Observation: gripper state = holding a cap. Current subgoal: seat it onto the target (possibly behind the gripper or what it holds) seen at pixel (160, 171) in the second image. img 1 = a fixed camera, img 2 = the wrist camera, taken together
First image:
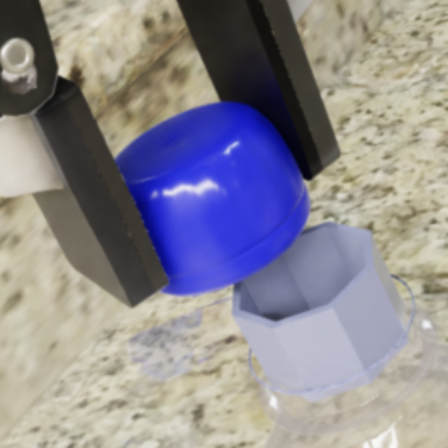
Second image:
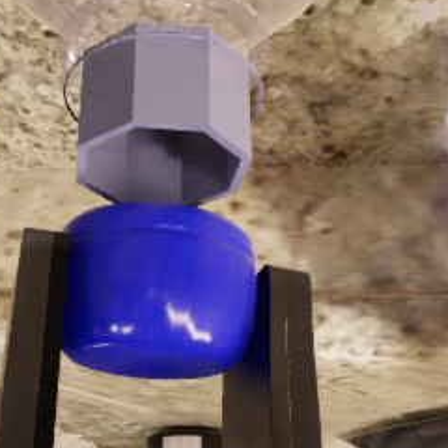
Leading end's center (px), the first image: (230, 242)
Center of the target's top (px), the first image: (301, 271)
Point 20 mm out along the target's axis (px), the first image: (252, 174)
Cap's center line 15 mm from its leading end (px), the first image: (190, 169)
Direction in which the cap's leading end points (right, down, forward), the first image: [0.37, 0.78, 0.51]
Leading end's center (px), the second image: (156, 238)
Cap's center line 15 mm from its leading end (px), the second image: (150, 328)
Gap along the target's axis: 4 mm
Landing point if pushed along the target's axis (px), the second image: (157, 217)
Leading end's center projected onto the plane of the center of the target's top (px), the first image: (240, 260)
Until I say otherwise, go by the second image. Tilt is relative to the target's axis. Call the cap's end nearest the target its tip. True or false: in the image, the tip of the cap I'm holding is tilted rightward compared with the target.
True
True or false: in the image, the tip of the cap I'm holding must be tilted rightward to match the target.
False
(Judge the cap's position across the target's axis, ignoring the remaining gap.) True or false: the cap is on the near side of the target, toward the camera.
False
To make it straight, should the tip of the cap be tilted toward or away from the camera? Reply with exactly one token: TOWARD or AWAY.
AWAY
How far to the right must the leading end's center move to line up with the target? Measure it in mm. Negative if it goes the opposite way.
0
